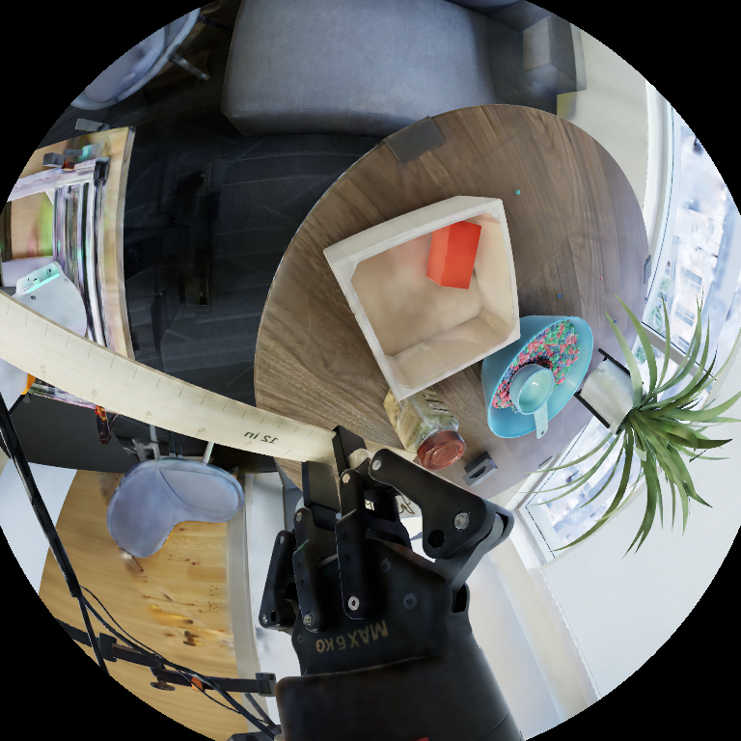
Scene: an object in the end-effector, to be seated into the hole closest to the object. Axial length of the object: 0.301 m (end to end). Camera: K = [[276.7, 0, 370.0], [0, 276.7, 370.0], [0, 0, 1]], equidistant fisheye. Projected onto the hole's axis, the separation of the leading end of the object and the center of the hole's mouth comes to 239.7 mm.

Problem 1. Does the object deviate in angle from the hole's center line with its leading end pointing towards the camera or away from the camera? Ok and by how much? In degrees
away, 1°
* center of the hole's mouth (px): (478, 473)
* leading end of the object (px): (404, 464)
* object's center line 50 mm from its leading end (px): (370, 459)
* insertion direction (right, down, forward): [0.59, 0.35, 0.72]
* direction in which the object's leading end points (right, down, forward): [0.59, 0.35, 0.73]
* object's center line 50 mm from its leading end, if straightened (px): (370, 459)
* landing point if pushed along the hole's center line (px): (477, 473)
